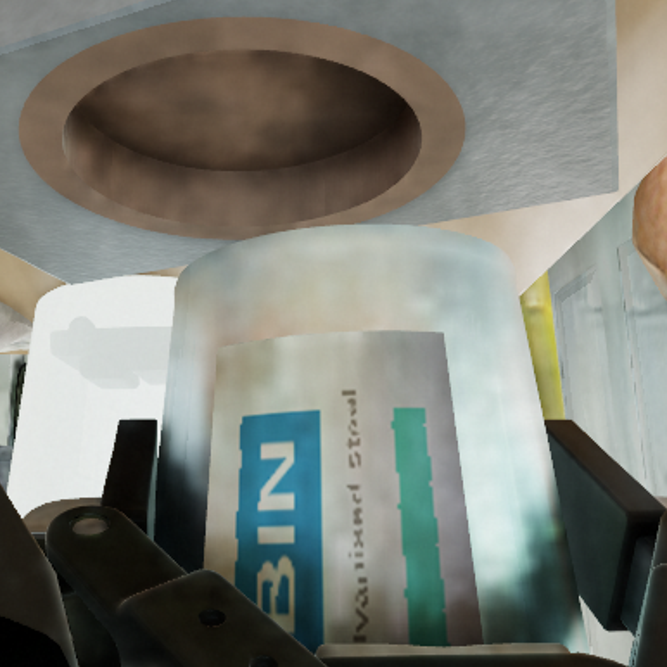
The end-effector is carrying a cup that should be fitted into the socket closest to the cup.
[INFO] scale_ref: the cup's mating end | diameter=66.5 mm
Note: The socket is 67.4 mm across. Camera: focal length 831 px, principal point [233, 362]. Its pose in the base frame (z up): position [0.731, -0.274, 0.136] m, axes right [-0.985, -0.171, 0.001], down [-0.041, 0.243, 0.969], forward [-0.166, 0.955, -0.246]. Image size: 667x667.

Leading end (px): [340, 285]
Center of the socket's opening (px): [241, 156]
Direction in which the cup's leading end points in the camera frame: [-0.01, -0.98, 0.22]
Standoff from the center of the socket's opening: 23.1 mm
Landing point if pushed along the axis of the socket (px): [336, 177]
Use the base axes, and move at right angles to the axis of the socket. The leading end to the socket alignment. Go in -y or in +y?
-y
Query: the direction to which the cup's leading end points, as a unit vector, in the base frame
[0.02, -0.03, -1.00]
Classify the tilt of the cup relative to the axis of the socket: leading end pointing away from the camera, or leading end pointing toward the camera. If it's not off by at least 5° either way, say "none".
none
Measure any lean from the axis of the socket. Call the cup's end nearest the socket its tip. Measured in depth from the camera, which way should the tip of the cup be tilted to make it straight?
Away from the camera
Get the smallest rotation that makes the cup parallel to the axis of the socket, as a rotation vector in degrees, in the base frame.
[2, 1, 0]
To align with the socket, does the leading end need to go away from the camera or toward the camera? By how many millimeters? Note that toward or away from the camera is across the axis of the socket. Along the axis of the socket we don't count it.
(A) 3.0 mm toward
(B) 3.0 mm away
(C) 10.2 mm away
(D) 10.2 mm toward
D
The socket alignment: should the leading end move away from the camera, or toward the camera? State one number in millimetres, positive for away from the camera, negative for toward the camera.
-10.2
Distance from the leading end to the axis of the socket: 21.2 mm
